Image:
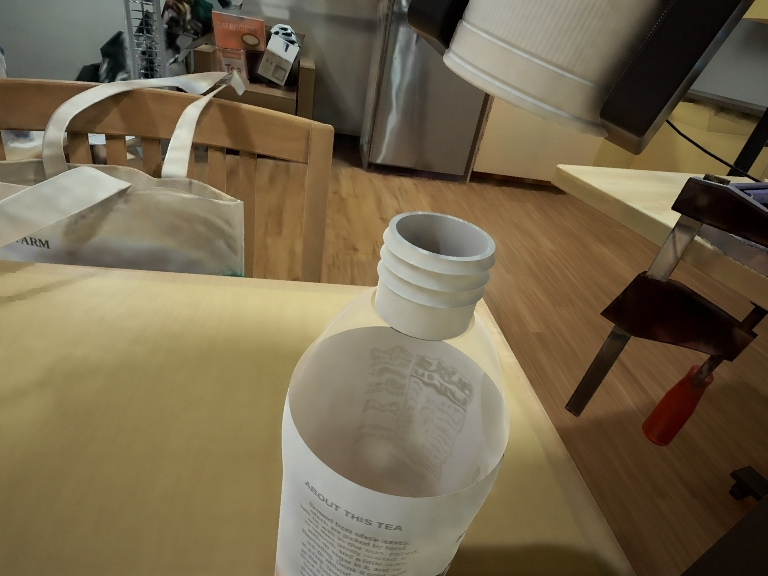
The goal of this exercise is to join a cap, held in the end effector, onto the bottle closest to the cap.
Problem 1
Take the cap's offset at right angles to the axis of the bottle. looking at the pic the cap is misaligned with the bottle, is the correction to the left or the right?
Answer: to the left

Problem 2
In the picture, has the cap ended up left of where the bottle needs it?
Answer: No

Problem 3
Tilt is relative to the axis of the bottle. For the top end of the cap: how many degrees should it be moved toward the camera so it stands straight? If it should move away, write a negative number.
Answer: -2.5°

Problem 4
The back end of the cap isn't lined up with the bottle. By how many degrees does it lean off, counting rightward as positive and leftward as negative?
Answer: +11.1°

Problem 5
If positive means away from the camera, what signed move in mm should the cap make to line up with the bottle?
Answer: +5.0 mm

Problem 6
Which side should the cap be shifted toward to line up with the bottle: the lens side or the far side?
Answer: the far side

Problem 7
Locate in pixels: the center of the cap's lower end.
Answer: (524, 95)

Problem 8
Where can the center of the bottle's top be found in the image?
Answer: (442, 233)

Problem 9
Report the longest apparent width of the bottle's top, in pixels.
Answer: 109 px

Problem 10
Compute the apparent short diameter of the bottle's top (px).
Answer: 44 px

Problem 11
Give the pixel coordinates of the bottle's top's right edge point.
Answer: (496, 248)

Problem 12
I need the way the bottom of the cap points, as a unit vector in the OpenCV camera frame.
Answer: [-0.33, 0.74, 0.58]

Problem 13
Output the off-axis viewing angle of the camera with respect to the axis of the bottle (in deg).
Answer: 66.8 deg

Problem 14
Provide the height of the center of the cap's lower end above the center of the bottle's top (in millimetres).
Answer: 32.1 mm

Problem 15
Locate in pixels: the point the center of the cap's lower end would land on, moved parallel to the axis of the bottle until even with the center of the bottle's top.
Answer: (475, 252)
